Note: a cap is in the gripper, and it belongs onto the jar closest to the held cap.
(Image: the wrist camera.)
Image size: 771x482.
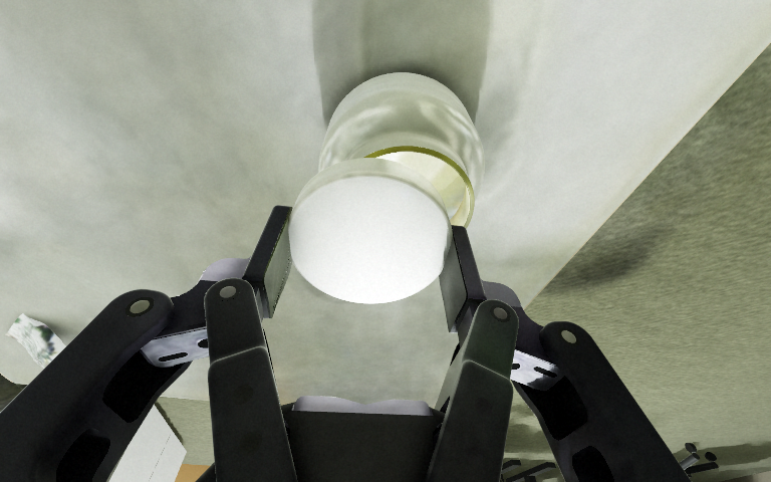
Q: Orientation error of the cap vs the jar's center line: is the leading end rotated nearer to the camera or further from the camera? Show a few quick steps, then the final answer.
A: If it were straight, the cap would be seen about 40° from end-on
It's seen about 36° from end-on
Its tail end leans 40 - 36 = 4° nearer to the camera, so its leading end points further from the camera
Final answer: further
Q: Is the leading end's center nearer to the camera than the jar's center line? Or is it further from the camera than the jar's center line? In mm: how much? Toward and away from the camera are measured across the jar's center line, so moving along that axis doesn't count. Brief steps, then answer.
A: Leading end at (370, 230), jar at (403, 213)
Gap along the axis ≈ 5.6 mm
Pushed straight on, it lands at (371, 221)
Its miss has a component of 8.3 px further from the camera
Scale that way ≈ 1.85 px/mm
Offset = 8.3 / 1.85 = 4.5 mm
Final answer: further, 4.5 mm
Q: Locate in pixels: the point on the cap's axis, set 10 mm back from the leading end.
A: (370, 245)
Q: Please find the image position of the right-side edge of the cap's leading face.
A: (447, 229)
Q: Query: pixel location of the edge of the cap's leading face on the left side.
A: (294, 231)
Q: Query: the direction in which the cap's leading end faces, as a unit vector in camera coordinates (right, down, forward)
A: [-0.01, -0.61, 0.79]
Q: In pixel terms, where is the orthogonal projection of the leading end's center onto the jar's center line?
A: (404, 221)
